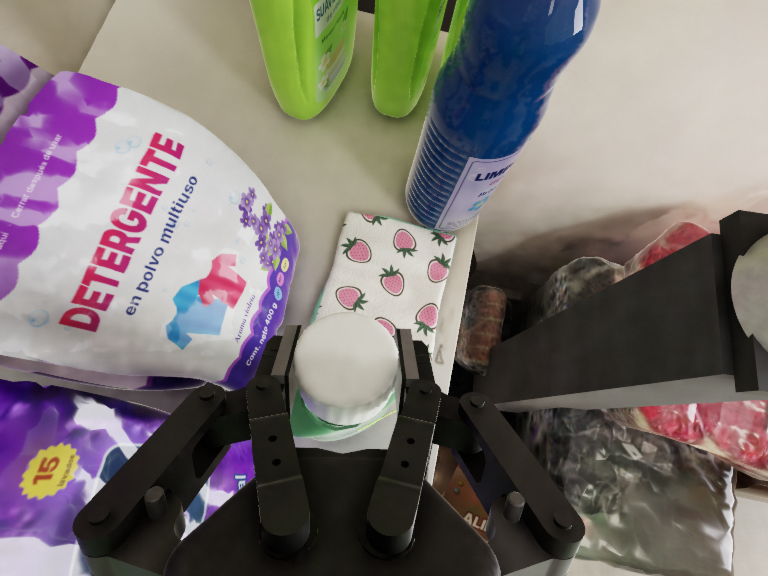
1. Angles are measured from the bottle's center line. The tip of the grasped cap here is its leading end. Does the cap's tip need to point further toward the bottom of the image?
No
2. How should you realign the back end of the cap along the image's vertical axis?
Tilt it down
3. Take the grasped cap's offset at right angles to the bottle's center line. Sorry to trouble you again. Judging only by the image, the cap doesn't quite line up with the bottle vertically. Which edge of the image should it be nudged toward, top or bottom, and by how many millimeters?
Bottom, 3.8 mm
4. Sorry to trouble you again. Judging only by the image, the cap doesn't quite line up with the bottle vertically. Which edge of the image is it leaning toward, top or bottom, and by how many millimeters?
Top, 3.8 mm
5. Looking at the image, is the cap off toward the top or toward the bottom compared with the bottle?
It's off toward the top of the image.
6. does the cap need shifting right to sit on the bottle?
no
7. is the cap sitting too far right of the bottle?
yes
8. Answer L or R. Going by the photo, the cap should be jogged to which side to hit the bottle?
L
